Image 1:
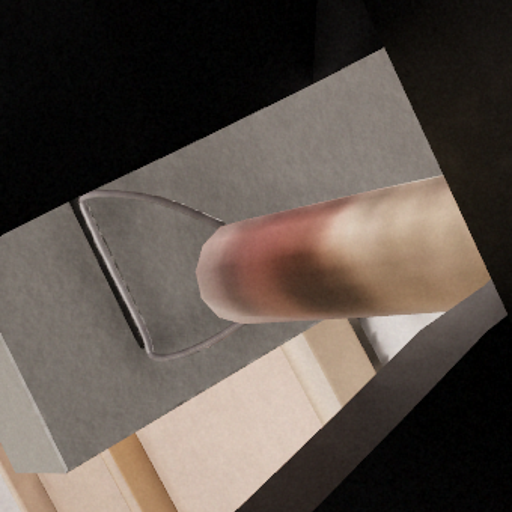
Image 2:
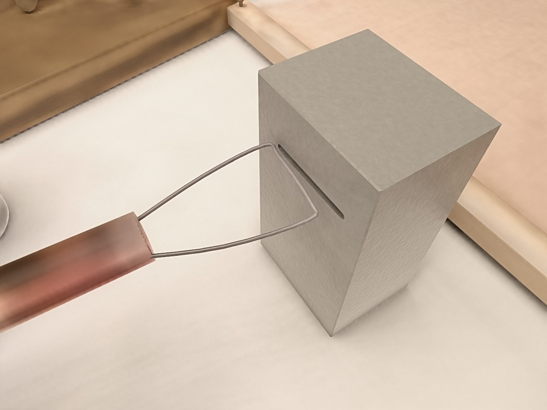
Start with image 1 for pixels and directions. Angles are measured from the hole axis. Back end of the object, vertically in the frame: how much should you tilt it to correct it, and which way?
6°, up
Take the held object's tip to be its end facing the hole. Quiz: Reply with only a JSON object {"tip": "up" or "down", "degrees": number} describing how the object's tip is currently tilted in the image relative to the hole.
{"tip": "up", "degrees": 6}
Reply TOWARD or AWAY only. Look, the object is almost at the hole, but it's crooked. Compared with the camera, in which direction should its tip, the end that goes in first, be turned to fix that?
AWAY
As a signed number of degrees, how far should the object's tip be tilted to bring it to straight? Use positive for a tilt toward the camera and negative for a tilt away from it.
-5°
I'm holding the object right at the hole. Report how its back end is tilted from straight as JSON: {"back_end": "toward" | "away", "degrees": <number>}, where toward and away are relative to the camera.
{"back_end": "away", "degrees": 5}
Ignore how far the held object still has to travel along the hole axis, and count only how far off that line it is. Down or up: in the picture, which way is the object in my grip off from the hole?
down
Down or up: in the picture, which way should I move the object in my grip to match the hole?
up
